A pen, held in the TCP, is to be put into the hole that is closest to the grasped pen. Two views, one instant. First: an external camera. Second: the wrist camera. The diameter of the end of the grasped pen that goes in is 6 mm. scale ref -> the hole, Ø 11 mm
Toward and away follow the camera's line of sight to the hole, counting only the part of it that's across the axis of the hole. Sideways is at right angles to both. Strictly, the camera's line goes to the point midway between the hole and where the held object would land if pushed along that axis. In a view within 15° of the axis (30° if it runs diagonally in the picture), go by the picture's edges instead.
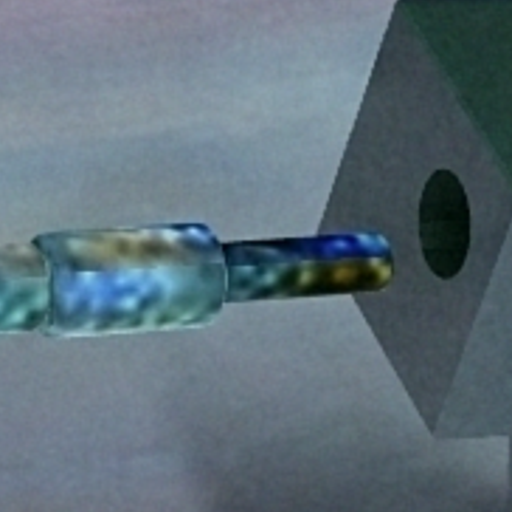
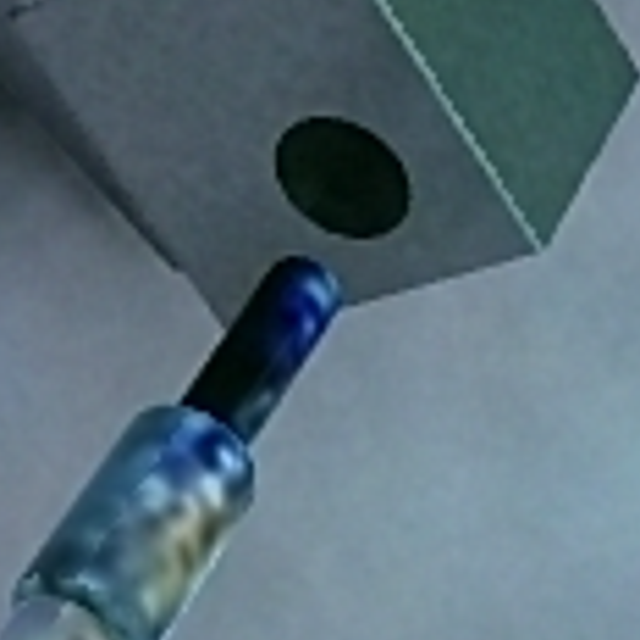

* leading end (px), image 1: (383, 261)
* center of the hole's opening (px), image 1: (444, 224)
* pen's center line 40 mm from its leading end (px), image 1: (11, 287)
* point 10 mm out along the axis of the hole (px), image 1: (355, 226)
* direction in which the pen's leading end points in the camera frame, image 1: [0.90, -0.07, 0.43]
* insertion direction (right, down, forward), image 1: [0.90, -0.04, 0.44]
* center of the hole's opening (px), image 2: (342, 178)
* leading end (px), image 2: (309, 282)
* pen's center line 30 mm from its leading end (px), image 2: (125, 560)
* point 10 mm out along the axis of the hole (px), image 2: (289, 258)
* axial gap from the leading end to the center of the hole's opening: 0.78 cm
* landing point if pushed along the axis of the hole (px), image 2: (349, 220)
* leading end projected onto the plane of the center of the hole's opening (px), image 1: (452, 259)

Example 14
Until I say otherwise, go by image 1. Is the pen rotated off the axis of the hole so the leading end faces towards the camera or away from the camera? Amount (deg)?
towards, 0.7 degrees

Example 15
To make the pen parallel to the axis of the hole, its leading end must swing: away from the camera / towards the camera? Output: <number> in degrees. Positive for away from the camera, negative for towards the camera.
0.7

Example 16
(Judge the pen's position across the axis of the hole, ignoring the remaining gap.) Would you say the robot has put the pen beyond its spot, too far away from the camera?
No

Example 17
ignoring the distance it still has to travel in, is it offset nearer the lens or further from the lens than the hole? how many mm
nearer the lens, 1.6 mm

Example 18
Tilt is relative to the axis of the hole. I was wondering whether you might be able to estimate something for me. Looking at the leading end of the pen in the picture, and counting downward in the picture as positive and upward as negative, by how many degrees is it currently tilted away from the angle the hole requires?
-1.8°

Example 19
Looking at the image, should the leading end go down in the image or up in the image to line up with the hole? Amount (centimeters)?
up, 0.35 cm

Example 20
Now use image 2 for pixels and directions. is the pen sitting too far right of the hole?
yes

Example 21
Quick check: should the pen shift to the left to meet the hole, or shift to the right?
It should shift to the left.
